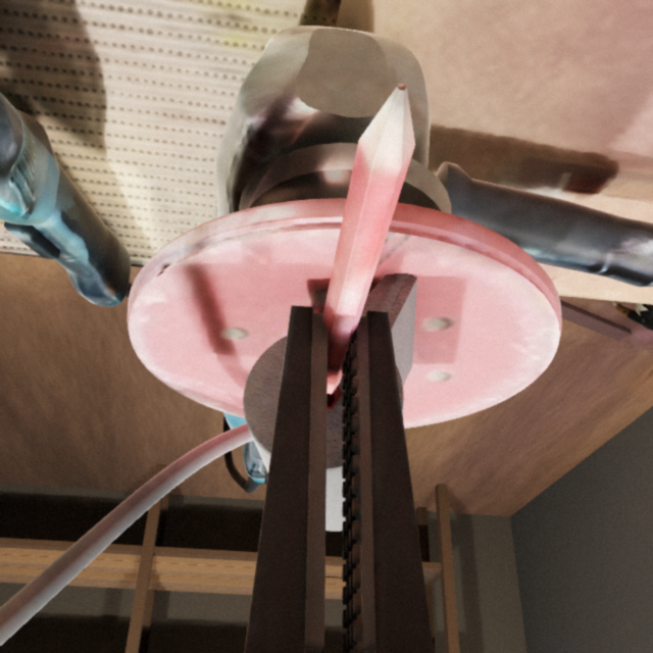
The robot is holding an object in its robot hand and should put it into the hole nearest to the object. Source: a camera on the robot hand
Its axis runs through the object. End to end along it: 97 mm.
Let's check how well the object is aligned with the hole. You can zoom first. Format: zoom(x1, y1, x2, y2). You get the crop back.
zoom(240, 290, 380, 430)
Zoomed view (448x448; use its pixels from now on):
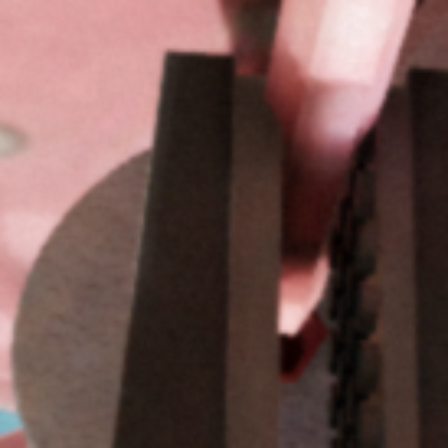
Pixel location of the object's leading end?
(272, 292)
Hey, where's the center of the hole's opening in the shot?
(265, 331)
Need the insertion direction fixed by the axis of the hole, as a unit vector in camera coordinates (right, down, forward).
[0.08, 0.53, 0.84]
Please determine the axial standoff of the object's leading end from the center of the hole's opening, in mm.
3
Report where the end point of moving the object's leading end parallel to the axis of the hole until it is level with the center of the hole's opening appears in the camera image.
(275, 308)
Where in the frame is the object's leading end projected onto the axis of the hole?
(262, 316)
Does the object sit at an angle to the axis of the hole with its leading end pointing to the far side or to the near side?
far side
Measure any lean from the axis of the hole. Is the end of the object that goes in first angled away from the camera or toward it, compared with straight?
away
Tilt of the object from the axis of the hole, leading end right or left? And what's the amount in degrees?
9 degrees left
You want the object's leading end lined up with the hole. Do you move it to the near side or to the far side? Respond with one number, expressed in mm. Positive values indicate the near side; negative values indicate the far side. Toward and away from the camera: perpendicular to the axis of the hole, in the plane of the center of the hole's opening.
2
